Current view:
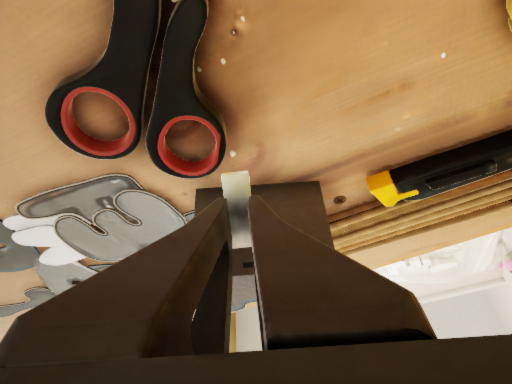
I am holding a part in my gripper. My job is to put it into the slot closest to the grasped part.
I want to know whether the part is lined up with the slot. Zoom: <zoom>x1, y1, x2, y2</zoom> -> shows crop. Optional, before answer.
<zoom>130, 140, 340, 350</zoom>
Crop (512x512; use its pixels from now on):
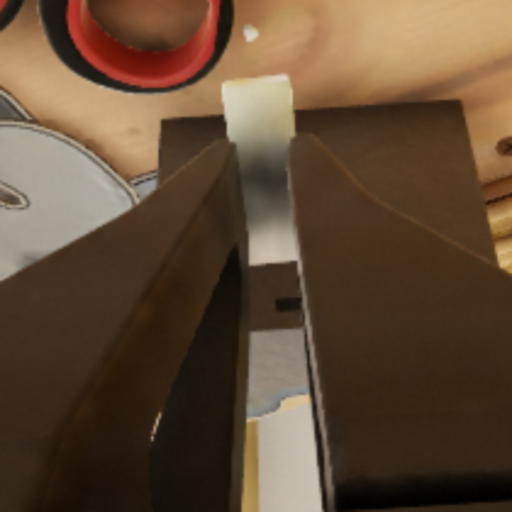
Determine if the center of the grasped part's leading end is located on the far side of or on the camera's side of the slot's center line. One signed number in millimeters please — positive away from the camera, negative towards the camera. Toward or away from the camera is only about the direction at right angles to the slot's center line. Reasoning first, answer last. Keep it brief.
Leading end at (277, 259), slot at (303, 303)
Gap along the axis ≈ 26.7 mm
Pushed straight in, it lands at (287, 350)
Its miss has a component of 44.7 px towards the camera
Scale that way ≈ 5.46 px/mm
Offset = 44.7 / 5.46 = 8.2 mm
Answer: -8.2
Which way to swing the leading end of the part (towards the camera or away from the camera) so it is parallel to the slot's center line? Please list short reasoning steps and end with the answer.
If it were straight, the part would be seen about 33° from end-on
It's seen about 46° from end-on
Its back end leans 46 - 33 = 13° away from the camera, so its leading end points towards the camera
Answer: away
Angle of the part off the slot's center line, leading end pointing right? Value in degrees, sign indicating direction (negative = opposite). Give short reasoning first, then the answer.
Leading end at (277, 259)
20 mm back along its center line: (262, 145)
If it were straight, that would be at (267, 170)
The difference has a component of 3.3 px left
At about 8.05 px/mm, that's 3.3 / 8.05 = 0.4 mm
Its back end leans asin(0.4 / 20) = 1° that way, so its leading end points right
Answer: 1
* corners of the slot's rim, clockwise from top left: (275, 299), (331, 295), (332, 308), (275, 311)
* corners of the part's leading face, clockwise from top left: (246, 258), (307, 253), (308, 261), (246, 266)
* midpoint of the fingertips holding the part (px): (269, 177)
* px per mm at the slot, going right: 6.0
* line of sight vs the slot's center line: 30°
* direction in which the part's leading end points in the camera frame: [0.08, 0.81, 0.58]
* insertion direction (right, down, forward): [0.03, 0.66, 0.75]
